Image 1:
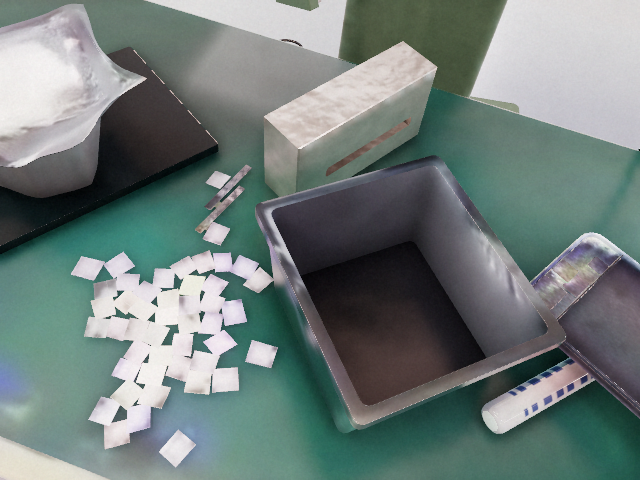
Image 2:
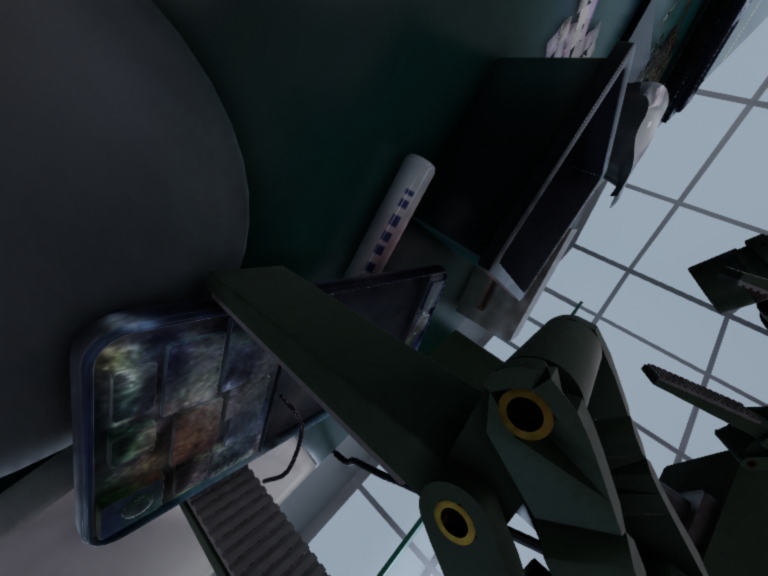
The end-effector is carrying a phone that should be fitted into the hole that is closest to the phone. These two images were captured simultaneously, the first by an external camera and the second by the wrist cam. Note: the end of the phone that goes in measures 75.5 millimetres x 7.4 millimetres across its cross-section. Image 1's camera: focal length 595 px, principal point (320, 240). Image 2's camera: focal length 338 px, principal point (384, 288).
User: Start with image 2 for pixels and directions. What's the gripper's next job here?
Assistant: Move the phone 16.3 mm toward the top of the picture and 6.9 mm to the near side. Then slide it straight in.
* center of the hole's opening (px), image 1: (370, 145)
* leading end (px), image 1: (550, 263)
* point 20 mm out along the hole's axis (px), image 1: (391, 164)
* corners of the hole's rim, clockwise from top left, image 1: (326, 168), (412, 116), (409, 124), (325, 177)
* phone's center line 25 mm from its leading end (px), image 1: (587, 293)
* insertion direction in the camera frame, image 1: [-0.65, -0.66, 0.38]
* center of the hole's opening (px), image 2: (496, 275)
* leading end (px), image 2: (425, 318)
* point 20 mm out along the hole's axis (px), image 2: (489, 277)
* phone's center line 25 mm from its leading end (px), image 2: (404, 327)
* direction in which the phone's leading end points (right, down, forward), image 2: [0.59, -0.12, 0.80]
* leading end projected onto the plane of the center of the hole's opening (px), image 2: (495, 293)
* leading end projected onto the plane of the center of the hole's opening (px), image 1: (389, 127)
